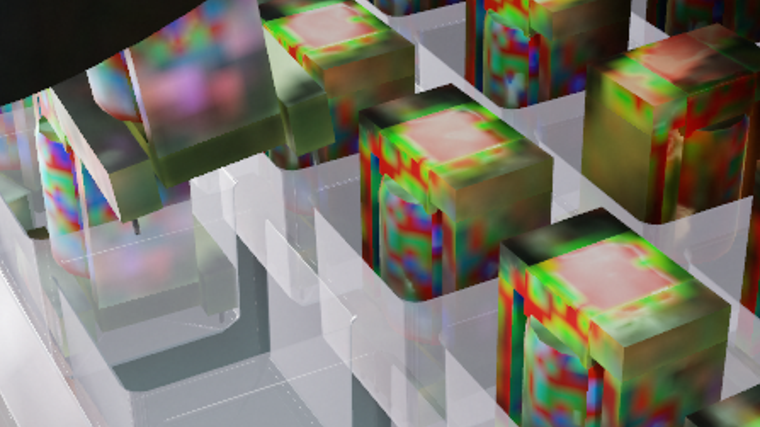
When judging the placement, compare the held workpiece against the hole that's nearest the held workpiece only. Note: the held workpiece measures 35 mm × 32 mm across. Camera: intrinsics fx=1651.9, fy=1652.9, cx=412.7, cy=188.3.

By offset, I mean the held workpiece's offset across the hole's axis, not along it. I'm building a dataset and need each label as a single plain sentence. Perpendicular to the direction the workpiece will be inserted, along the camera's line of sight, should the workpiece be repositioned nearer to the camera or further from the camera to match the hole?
It should be repositioned nearer to the camera.
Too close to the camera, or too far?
Too far.
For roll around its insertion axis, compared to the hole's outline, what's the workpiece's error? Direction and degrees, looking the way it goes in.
Clockwise 2.2°
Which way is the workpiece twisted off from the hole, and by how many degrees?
Clockwise, 2.2°
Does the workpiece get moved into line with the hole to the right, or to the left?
left
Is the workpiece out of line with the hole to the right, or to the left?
right
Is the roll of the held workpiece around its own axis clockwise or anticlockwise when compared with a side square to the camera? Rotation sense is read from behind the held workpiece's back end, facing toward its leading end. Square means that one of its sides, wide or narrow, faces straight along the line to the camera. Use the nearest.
anticlockwise
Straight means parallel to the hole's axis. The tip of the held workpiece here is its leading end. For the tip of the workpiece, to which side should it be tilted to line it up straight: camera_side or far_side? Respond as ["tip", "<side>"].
["tip", "camera_side"]
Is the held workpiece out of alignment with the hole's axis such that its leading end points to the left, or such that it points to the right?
right
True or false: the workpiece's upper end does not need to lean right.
false
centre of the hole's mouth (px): (200, 292)
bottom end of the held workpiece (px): (201, 160)
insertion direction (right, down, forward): [0.01, 0.85, 0.52]
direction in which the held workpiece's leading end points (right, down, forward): [0.13, 0.81, 0.57]
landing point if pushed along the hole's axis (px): (212, 287)
